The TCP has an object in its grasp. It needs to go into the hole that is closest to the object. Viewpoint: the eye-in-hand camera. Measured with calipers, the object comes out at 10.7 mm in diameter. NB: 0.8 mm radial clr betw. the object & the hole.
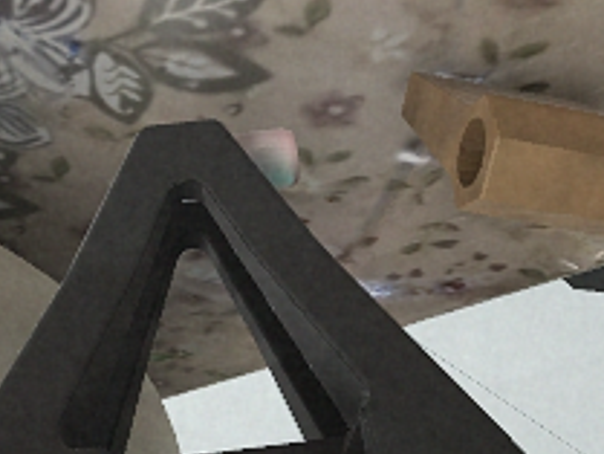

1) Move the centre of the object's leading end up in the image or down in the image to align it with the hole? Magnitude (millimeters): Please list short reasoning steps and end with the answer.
Leading end at [293, 157], hole at [471, 152]
Gap along the axis ≈ 28.9 mm
Pushed straight in, it lands at [451, 185]
Its miss has a component of 36.8 px down in the image
Scale that way ≈ 5.7 px/mm
Offset = 36.8 / 5.7 = 6.5 mm
Final answer: 6.5 mm up
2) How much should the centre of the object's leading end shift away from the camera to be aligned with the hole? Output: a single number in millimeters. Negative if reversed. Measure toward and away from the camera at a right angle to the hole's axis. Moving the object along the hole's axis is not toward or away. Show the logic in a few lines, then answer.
Leading end at [293, 157], hole at [471, 152]
Gap along the axis ≈ 28.9 mm
Pushed straight in, it lands at [451, 185]
Its miss has a component of 14.0 px away from the camera
Scale that way ≈ 1.98 px/mm
Offset = 14.0 / 1.98 = 7.1 mm
Final answer: -7.1
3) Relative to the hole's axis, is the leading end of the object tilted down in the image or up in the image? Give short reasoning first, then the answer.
Leading end at [293, 157]
10 mm back along its center line: [238, 164]
If it were straight, that would be at [238, 146]
The difference has a component of 16.9 px down in the image
At about 5.66 px/mm, that's 16.9 / 5.66 = 3.0 mm
Its rear end leans asin(3.0 / 10) = 17° that way, so its leading end points up in the image
Final answer: up
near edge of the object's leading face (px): [299, 158]
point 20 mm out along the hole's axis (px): [357, 131]
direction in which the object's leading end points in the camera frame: [0.99, -0.12, 0.08]
